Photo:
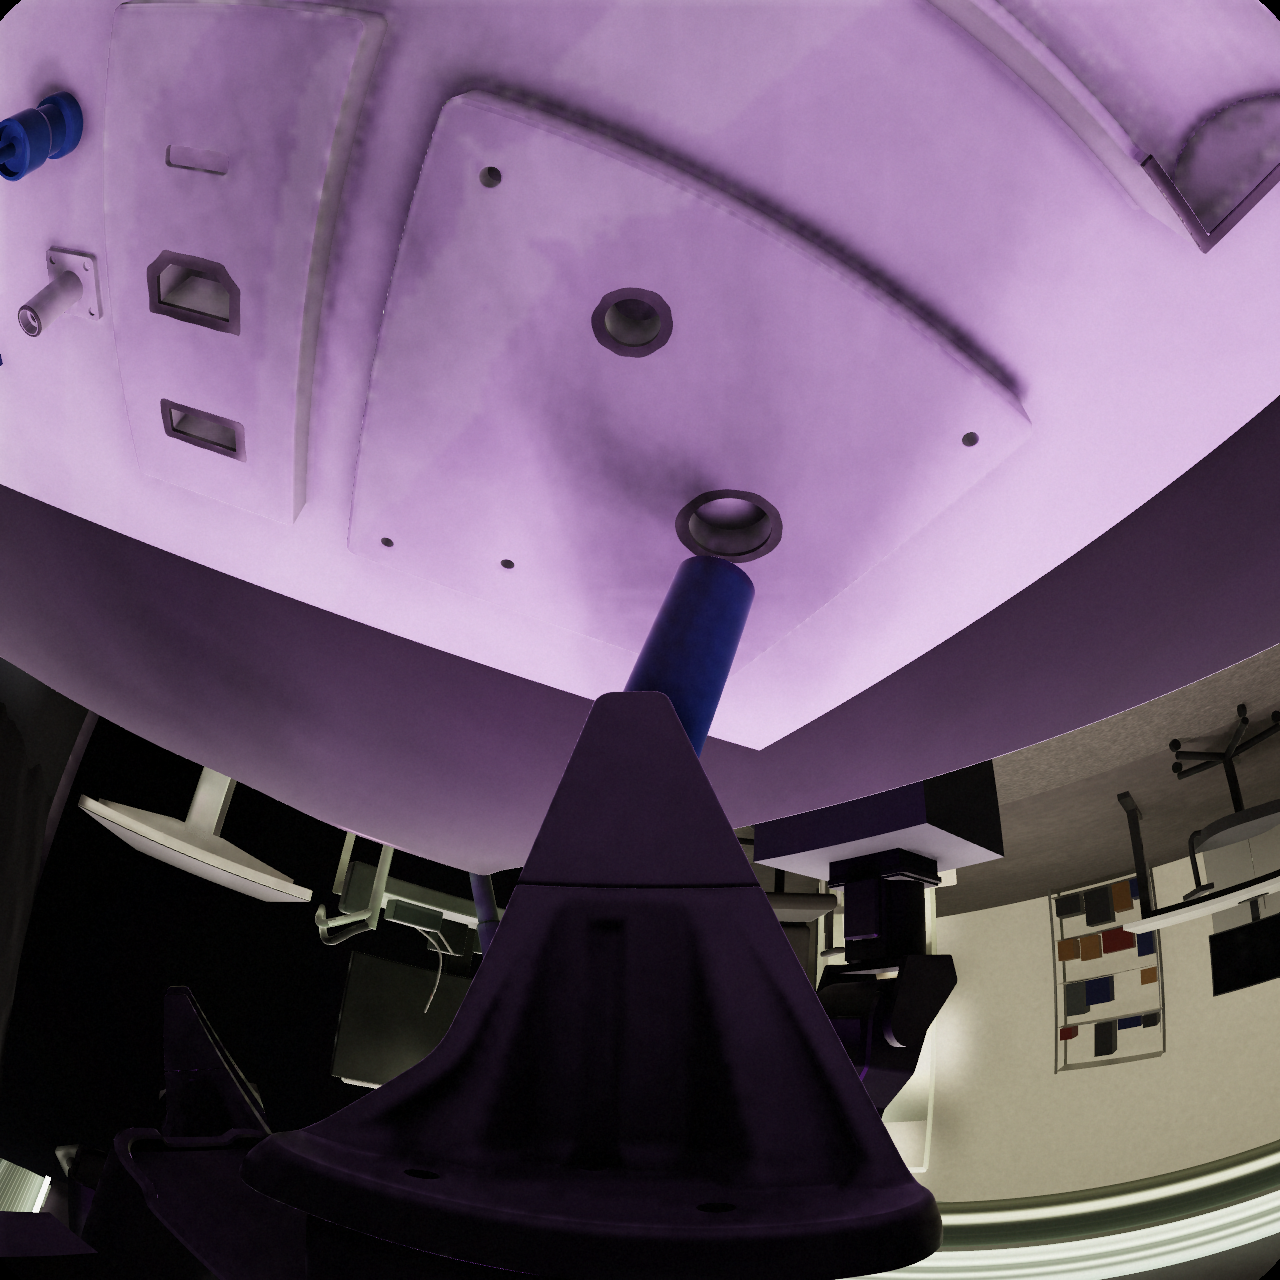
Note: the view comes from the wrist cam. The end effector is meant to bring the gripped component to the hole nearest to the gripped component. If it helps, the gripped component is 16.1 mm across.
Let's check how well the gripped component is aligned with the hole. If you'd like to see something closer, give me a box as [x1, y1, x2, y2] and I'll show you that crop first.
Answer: [560, 440, 890, 770]
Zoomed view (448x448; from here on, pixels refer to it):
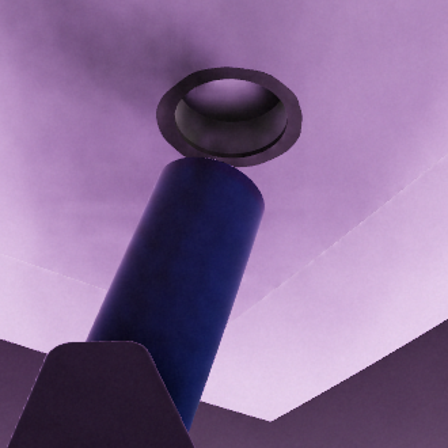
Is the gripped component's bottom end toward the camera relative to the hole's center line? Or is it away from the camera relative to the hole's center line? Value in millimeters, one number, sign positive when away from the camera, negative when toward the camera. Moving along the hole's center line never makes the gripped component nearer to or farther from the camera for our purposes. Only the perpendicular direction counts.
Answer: 2.5
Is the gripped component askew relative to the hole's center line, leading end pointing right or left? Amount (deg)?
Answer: Right, 14.7°
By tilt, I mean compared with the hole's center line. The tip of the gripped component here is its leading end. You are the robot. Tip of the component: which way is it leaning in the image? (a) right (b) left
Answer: a
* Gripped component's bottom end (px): (211, 194)
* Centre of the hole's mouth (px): (231, 120)
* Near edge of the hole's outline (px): (232, 78)
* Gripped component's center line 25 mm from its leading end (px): (155, 337)
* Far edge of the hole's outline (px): (229, 158)
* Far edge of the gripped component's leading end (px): (210, 228)
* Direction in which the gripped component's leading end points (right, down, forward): [0.35, -0.78, 0.52]
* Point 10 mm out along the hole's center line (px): (230, 170)
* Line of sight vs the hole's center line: 45.7°
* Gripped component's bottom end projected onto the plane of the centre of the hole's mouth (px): (213, 131)
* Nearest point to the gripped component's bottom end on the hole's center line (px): (230, 183)
